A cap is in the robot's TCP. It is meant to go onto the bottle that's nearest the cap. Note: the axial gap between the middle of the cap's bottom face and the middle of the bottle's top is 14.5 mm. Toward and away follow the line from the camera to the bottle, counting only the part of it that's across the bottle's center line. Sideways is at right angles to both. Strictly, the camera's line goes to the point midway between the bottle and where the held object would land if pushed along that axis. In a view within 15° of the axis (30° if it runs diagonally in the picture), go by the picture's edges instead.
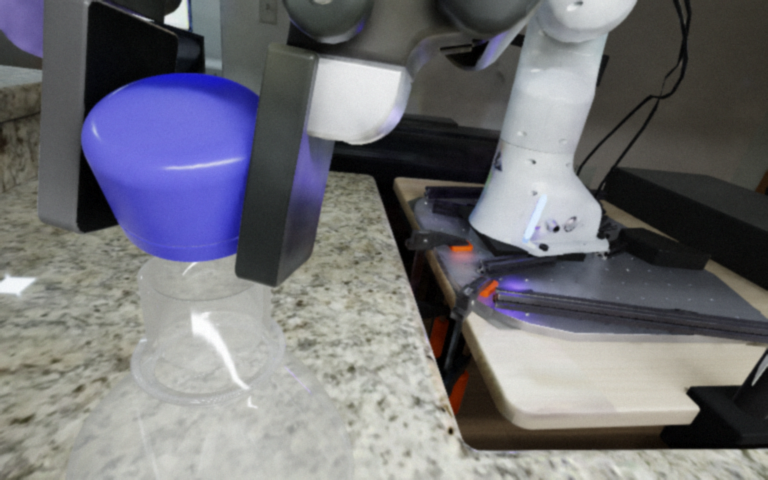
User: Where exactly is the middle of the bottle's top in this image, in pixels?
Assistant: (208, 269)
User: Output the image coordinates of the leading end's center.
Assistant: (206, 201)
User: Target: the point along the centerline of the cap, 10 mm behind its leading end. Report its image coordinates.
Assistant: (194, 161)
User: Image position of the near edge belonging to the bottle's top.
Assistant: (210, 305)
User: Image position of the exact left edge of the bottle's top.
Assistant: (136, 275)
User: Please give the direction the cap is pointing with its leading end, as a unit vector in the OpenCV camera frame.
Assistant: [-0.13, 0.63, 0.76]
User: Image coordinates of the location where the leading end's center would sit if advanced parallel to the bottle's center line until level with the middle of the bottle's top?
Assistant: (210, 265)
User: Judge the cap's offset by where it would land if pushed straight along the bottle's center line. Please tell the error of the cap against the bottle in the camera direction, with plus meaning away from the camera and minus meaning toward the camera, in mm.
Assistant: +1.6 mm
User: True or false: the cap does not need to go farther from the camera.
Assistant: True
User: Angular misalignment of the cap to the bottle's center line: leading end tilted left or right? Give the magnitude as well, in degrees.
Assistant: 9 degrees right
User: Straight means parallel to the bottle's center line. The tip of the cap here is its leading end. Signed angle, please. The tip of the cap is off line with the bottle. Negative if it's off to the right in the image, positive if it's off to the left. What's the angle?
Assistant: -9°
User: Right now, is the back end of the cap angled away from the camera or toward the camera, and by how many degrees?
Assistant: Toward the camera, 22 degrees
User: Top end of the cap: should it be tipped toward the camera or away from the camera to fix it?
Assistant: away
